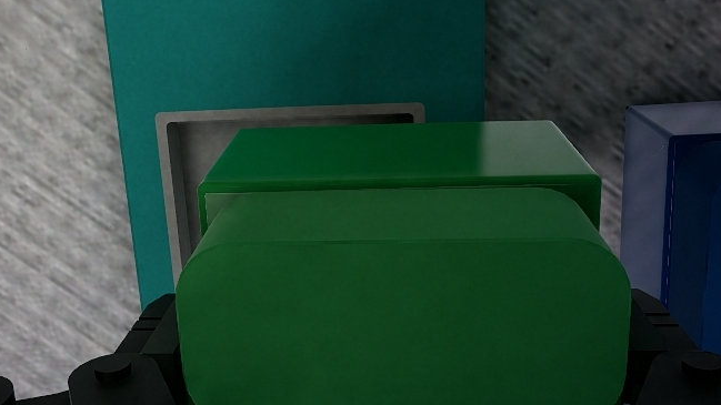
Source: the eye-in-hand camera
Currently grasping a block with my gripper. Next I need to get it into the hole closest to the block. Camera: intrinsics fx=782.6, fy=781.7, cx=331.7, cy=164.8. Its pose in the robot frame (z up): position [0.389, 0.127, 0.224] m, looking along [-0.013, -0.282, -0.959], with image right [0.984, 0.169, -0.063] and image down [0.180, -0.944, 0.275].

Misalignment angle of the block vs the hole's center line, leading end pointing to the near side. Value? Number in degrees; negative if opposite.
0

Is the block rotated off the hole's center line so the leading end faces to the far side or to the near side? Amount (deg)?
0 degrees

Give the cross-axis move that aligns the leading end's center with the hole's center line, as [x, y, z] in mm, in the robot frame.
[-24.1, -13.6, 0.0]

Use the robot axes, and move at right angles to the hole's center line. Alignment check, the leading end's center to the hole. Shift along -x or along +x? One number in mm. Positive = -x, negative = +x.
24

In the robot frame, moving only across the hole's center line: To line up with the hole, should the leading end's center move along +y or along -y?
-y

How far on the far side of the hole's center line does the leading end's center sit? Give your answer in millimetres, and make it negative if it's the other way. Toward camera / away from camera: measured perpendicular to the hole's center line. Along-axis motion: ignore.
-13

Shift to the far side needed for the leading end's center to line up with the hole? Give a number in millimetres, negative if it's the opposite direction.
13

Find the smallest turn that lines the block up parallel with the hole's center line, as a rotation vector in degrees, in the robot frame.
[0, 0, 0]

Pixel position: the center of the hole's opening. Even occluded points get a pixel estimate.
(296, 234)

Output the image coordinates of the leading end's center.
(396, 270)

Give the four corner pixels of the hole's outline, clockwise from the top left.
(165, 121), (414, 112), (419, 340), (190, 343)

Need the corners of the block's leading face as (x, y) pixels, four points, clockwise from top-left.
(236, 127), (555, 119), (544, 402), (257, 402)

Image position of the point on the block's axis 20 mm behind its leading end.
(398, 314)

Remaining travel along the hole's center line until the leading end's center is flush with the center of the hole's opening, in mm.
44 mm

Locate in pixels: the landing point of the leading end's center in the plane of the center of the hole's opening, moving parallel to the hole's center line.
(394, 203)

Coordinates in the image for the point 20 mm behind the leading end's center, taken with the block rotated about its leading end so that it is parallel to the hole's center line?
(398, 314)

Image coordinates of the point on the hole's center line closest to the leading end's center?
(274, 307)
